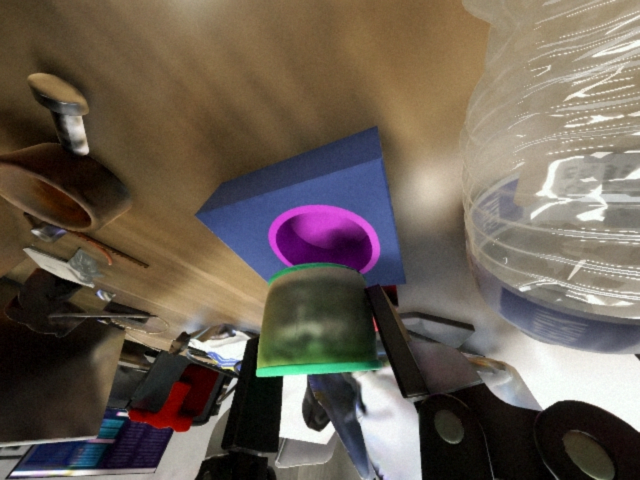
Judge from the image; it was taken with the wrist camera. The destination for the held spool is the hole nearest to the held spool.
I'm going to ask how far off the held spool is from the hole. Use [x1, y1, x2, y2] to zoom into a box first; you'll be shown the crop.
[170, 160, 400, 390]
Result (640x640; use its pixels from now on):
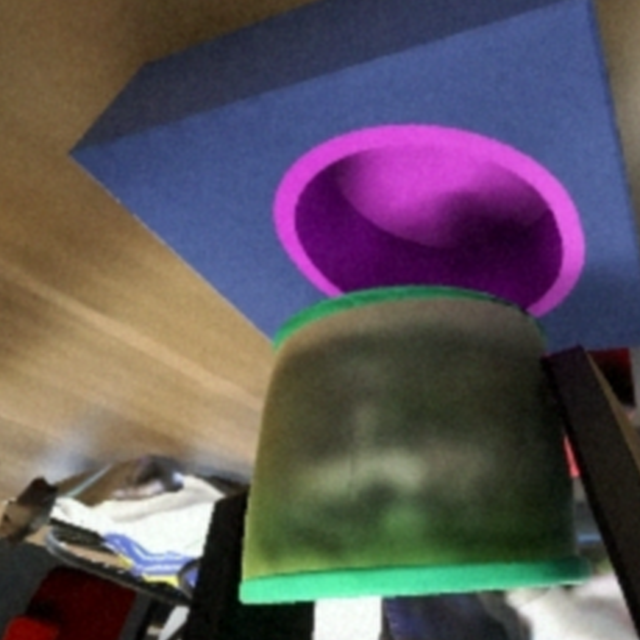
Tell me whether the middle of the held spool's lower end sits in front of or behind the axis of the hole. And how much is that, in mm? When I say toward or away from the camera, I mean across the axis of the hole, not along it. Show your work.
Leading end at x=412, y=352, hole at x=428, y=251
Gap along the axis ≈ 16.0 mm
Pushed straight in, it lands at x=423, y=280
Its miss has a component of 28.8 px away from the viewer
Scale that way ≈ 3.12 px/mm
Offset = 28.8 / 3.12 = 9.2 mm
Final answer: 9.2 mm behind
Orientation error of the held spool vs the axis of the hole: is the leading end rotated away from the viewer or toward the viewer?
Toward
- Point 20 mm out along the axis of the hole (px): x=412, y=346
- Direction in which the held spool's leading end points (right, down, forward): [-0.04, -0.81, 0.59]
